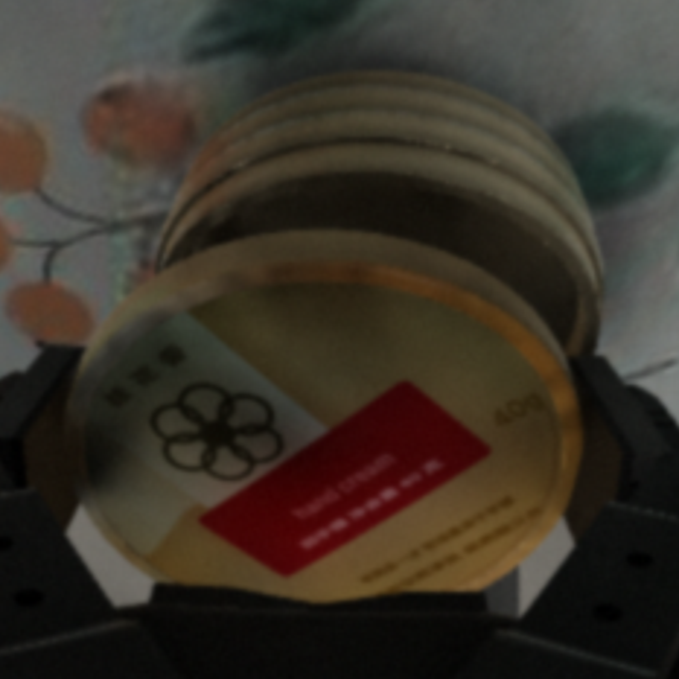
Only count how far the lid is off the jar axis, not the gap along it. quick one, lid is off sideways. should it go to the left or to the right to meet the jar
to the right
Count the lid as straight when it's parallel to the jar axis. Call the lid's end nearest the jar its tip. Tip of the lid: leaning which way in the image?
Left
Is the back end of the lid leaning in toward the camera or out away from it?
toward
